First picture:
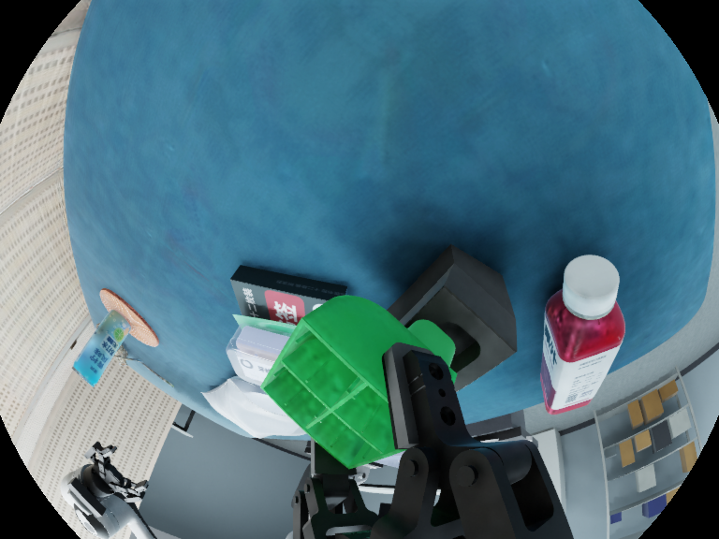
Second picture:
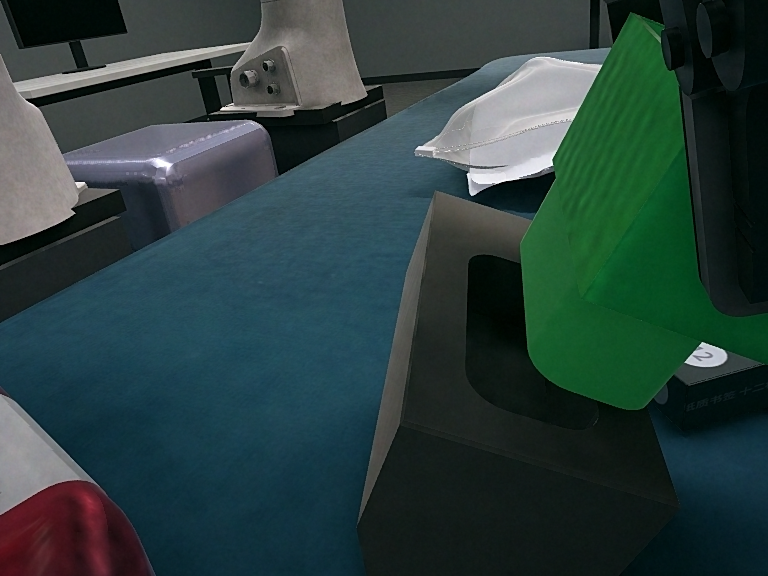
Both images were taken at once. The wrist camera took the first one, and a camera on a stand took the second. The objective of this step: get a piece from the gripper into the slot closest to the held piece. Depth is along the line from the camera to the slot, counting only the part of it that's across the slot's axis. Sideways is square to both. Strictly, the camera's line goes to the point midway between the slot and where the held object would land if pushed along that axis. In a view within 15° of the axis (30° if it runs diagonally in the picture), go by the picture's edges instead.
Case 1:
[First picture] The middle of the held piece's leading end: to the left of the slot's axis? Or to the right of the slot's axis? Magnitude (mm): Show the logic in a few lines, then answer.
Leading end at (408, 360), slot at (431, 362)
Gap along the axis ≈ 4.7 mm
Pushed straight in, it lands at (411, 355)
Its miss has a component of 21.8 px to the left
Scale that way ≈ 1.71 px/mm
Offset = 21.8 / 1.71 = 12.7 mm
Answer: 12.7 mm left
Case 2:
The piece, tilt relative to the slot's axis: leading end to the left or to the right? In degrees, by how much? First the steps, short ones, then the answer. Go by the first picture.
Leading end at (408, 360)
50 mm back along its center line: (368, 422)
If it were straight, that would be at (370, 427)
The difference has a component of 3.2 px to the left
At about 2.27 px/mm, that's 3.2 / 2.27 = 1.4 mm
Its back end leans asin(1.4 / 50) = 2° that way, so its leading end points to the right
Answer: 2 deg right
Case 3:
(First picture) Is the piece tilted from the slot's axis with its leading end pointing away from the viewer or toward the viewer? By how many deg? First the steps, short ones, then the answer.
If it were straight, the piece would be seen about 44° from end-on
It's seen about 41° from end-on
Its back end leans 44 - 41 = 3° toward the viewer, so its leading end points away from the viewer
Answer: 3 deg away
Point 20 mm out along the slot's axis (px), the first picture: (421, 386)
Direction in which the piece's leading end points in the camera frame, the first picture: [0.48, -0.29, 0.83]
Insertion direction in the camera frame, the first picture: [0.46, -0.35, 0.82]
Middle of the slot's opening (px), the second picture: (525, 327)
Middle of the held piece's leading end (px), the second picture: (576, 311)
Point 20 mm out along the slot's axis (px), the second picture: (561, 258)
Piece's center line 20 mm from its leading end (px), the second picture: (620, 245)
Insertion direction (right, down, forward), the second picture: [-0.26, 0.79, 0.56]
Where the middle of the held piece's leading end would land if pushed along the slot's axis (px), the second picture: (567, 326)
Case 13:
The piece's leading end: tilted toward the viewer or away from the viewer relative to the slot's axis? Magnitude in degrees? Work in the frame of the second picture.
1 deg away
